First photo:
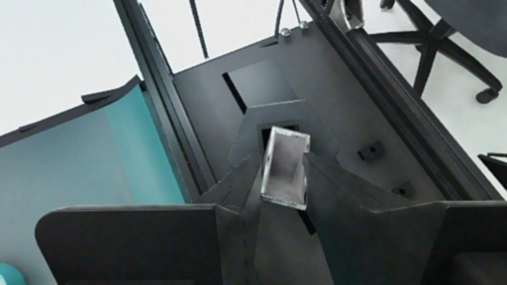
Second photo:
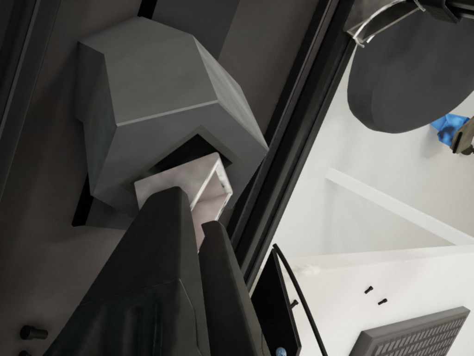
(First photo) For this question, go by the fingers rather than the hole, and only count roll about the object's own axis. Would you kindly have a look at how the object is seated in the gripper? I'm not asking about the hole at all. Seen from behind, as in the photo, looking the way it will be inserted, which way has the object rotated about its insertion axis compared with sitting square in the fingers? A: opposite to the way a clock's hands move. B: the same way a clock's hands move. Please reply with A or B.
B

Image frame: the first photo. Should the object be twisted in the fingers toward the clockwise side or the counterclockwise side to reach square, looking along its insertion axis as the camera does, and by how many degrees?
the counterclockwise side, 15 degrees

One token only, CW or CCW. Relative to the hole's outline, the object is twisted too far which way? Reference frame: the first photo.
CW
